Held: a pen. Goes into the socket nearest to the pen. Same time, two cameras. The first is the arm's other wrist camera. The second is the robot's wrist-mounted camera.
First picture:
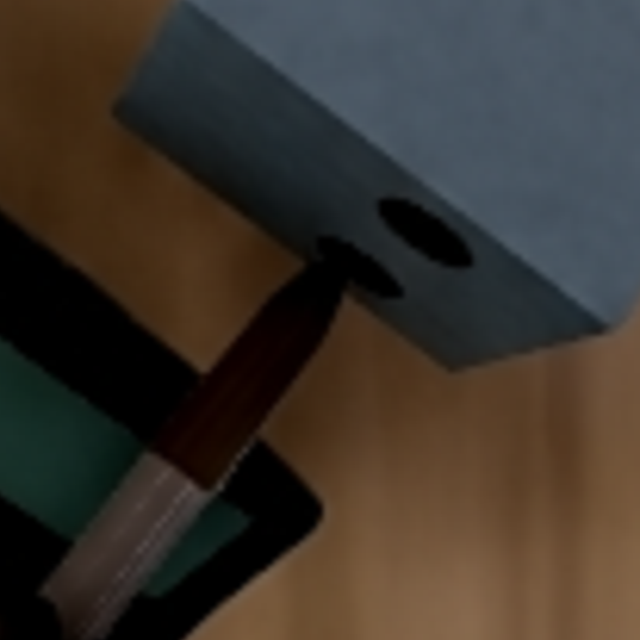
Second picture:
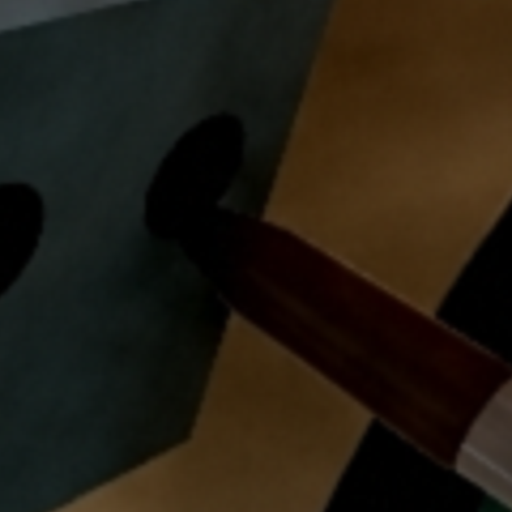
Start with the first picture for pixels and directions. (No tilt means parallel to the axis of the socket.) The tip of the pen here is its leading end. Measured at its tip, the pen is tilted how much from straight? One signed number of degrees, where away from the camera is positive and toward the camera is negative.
-3.5°
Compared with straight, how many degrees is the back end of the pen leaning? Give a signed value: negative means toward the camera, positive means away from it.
+3.5°
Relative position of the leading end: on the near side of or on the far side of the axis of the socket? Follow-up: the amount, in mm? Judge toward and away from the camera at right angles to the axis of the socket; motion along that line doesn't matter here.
2.7 mm to the near side
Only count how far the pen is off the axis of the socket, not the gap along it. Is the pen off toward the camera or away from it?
toward
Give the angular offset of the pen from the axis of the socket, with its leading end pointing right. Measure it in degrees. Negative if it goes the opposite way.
2.5
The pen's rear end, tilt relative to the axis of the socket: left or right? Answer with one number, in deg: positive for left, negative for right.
2.5
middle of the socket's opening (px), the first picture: (359, 267)
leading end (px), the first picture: (343, 256)
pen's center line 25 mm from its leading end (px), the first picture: (223, 413)
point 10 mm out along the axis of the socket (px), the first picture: (316, 330)
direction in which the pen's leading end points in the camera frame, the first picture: [0.60, -0.79, 0.16]
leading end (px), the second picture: (177, 213)
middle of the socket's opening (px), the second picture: (195, 176)
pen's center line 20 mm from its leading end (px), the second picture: (354, 333)
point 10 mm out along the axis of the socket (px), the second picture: (279, 233)
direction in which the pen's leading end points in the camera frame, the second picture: [-0.81, -0.52, 0.27]
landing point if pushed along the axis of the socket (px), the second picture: (170, 209)
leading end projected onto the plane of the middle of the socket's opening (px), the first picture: (346, 251)
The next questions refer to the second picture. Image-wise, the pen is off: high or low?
Low
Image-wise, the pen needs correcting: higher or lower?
Higher
